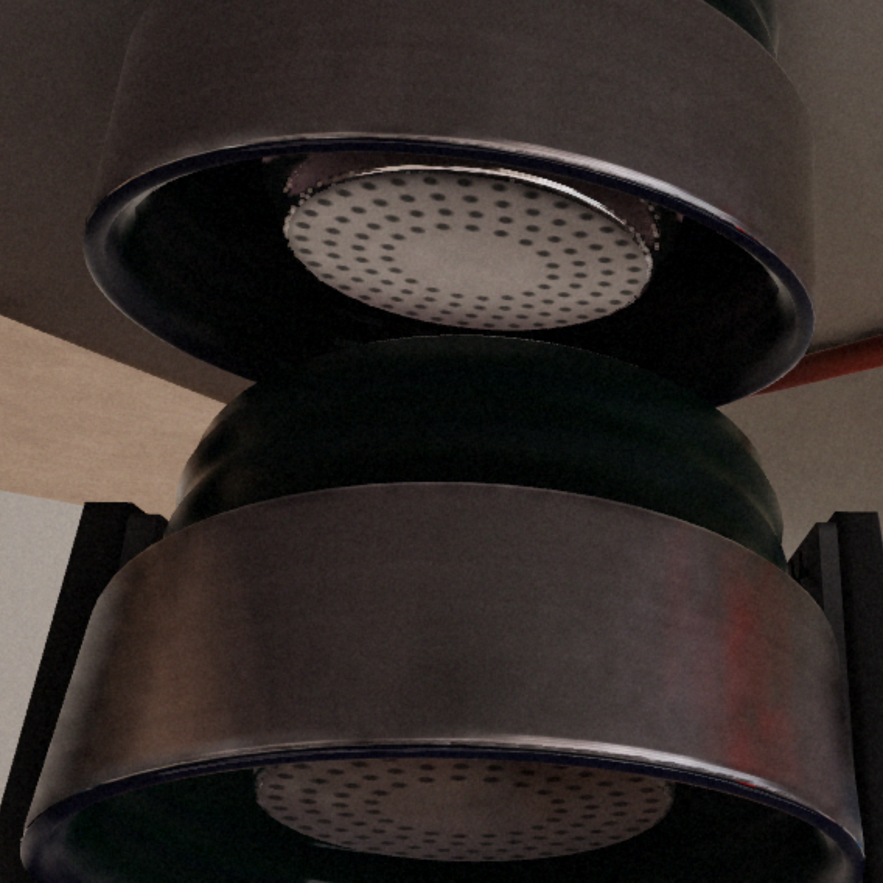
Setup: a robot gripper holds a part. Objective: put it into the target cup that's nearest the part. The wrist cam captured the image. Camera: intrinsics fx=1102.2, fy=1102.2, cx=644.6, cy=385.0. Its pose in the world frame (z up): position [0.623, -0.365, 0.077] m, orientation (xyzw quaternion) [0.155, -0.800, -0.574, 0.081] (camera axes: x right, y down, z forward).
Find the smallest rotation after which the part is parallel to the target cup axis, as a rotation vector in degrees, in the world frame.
[-19, -3, 0]

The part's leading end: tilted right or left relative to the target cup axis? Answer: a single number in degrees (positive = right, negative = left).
0

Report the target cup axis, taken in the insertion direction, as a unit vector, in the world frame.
[0.00, 0.00, -1.00]

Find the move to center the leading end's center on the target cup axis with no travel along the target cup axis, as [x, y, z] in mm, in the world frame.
[6.8, -12.3, 0.0]

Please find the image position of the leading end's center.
(490, 515)

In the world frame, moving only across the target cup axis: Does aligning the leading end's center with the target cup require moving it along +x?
yes

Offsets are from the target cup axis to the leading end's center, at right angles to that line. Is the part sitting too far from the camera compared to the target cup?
Yes

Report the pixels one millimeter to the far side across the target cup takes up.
3.7

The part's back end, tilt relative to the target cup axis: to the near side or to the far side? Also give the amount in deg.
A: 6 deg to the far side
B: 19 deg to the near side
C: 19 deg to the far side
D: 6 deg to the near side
B

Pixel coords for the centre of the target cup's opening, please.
(464, 328)

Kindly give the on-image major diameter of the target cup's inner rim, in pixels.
695

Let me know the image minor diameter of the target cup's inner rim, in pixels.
256

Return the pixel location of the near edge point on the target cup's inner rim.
(472, 161)

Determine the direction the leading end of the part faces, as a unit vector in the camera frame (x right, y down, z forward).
[-0.02, -0.79, 0.61]

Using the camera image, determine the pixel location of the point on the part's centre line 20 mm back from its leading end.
(475, 697)

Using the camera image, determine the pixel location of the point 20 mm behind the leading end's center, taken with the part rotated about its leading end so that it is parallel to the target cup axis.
(471, 712)

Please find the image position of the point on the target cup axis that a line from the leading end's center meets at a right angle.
(447, 481)
